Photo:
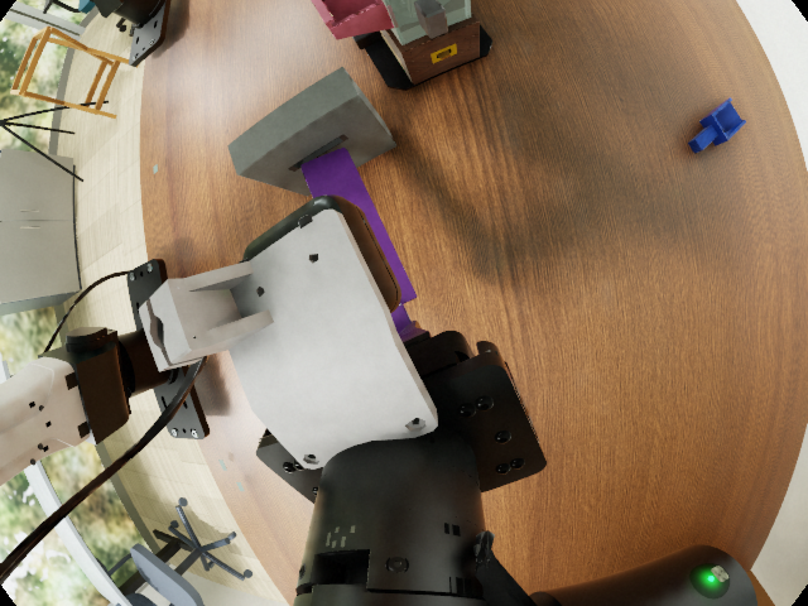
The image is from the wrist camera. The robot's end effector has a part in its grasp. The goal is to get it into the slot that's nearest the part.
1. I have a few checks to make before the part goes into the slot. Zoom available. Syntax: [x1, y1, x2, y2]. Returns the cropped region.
[250, 110, 380, 240]
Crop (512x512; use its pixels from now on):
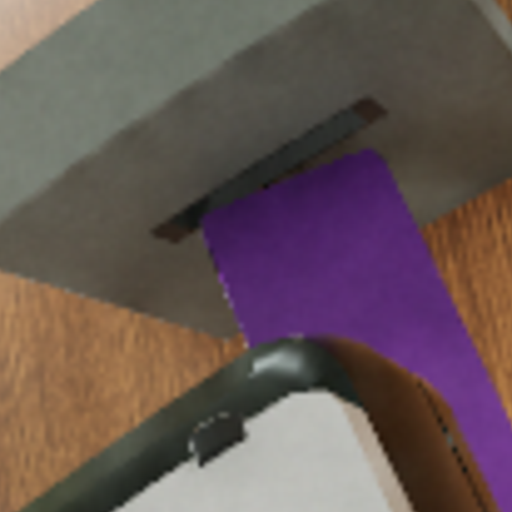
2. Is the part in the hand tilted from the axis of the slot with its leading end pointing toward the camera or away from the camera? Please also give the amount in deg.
away, 7°
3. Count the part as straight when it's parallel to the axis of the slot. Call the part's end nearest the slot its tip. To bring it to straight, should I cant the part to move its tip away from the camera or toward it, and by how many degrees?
Tip toward the camera, 7°
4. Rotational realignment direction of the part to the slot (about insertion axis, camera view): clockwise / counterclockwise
counterclockwise
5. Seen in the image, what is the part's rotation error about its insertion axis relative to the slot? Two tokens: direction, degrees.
clockwise 20
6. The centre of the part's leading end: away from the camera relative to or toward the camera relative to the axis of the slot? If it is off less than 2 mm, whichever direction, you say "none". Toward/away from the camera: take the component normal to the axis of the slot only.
none
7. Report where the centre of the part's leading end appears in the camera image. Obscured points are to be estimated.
(286, 181)
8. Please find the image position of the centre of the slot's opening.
(266, 171)
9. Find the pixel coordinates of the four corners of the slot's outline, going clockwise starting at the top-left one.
(168, 222), (350, 108), (367, 123), (190, 232)
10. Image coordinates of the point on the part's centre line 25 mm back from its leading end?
(336, 293)
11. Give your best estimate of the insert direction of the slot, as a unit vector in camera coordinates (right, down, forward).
[-0.42, -0.91, -0.04]
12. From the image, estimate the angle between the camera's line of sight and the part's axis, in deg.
57°
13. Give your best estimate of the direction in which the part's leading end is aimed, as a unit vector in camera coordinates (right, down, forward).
[-0.42, -0.90, 0.08]
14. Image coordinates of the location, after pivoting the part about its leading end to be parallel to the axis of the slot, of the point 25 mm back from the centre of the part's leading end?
(339, 299)
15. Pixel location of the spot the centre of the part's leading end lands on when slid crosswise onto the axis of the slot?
(273, 187)
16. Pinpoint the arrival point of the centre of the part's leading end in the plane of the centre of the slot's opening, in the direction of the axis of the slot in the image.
(279, 166)
